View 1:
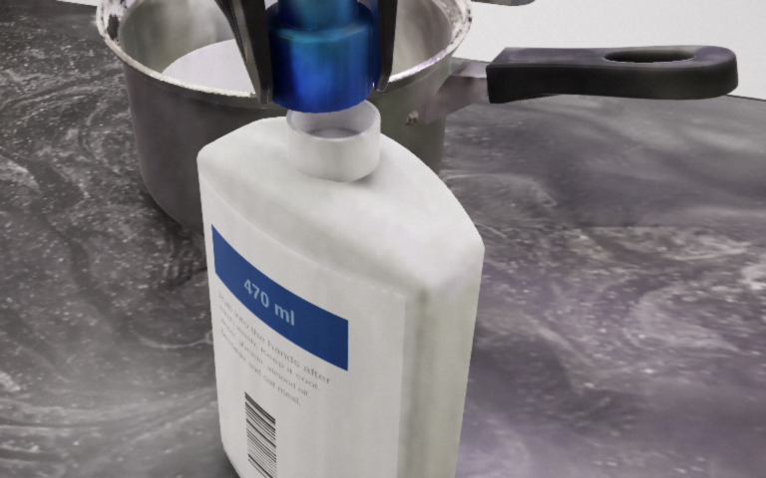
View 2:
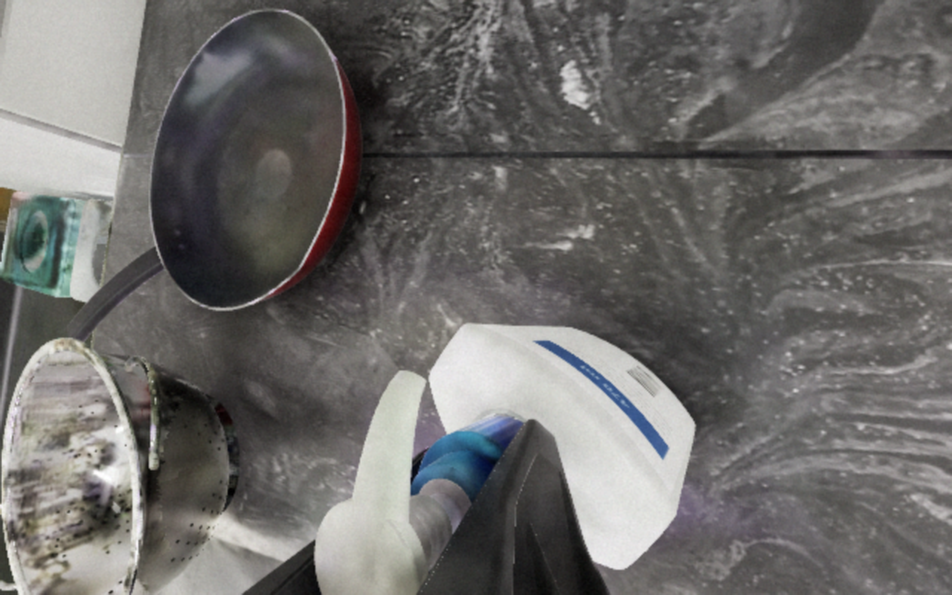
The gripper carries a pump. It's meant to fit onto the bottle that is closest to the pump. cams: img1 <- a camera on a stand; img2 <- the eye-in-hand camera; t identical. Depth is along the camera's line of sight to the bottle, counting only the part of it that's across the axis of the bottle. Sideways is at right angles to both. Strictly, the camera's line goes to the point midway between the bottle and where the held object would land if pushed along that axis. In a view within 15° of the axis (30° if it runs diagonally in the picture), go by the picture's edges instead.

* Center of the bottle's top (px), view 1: (333, 115)
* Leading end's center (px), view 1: (318, 87)
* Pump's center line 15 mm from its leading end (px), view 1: (317, 37)
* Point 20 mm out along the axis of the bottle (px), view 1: (333, 51)
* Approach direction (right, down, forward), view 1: [-0.02, 0.79, 0.61]
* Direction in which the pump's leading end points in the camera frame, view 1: [-0.02, 0.80, 0.60]
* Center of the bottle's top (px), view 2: (501, 453)
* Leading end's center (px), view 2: (504, 470)
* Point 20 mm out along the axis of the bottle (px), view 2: (468, 471)
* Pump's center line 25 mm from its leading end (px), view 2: (459, 500)
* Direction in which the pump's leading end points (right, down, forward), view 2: [0.46, 0.06, 0.88]
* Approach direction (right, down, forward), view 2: [0.47, 0.07, 0.88]
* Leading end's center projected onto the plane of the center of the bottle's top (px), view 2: (514, 463)
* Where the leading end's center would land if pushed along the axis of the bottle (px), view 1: (319, 110)

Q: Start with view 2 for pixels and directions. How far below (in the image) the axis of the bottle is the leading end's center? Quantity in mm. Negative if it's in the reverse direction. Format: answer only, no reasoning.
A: +4.4

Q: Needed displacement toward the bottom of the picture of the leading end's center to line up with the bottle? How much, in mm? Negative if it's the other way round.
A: -4.4

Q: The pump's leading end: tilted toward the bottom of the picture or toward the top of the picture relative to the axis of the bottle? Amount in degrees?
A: 1° up

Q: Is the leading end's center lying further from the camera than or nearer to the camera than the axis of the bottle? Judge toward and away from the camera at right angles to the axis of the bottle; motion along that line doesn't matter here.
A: Nearer

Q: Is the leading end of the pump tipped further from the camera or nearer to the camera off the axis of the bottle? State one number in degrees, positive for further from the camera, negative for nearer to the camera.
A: 0

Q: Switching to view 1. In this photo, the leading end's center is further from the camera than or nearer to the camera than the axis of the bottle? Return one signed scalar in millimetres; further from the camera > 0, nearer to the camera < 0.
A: +2.9

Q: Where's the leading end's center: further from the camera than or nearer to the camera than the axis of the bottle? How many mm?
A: 2.9 mm further
